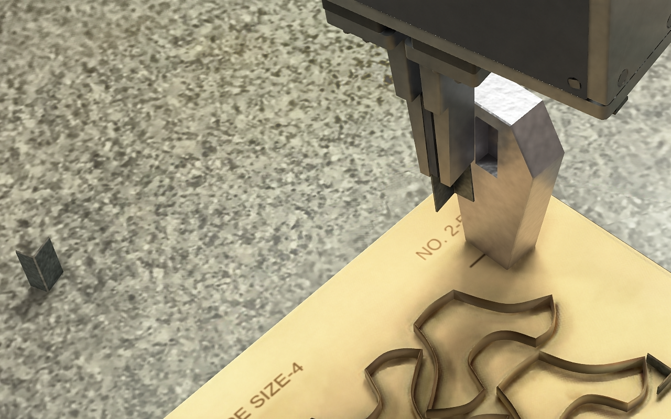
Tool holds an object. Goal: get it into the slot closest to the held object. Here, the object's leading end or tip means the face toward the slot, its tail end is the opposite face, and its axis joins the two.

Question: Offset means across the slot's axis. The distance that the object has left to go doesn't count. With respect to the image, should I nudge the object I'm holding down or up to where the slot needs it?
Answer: up
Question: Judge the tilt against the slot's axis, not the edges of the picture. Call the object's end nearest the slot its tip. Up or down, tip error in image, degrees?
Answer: Up 8°
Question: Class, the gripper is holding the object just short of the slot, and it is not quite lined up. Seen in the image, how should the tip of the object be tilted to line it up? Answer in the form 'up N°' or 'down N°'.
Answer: down 8°
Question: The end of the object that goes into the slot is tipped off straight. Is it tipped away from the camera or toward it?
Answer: away
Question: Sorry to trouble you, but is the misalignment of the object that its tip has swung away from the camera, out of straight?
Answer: Yes
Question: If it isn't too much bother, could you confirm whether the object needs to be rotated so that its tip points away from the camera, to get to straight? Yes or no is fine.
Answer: No
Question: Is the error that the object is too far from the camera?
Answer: Yes
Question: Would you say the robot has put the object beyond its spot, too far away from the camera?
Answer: Yes
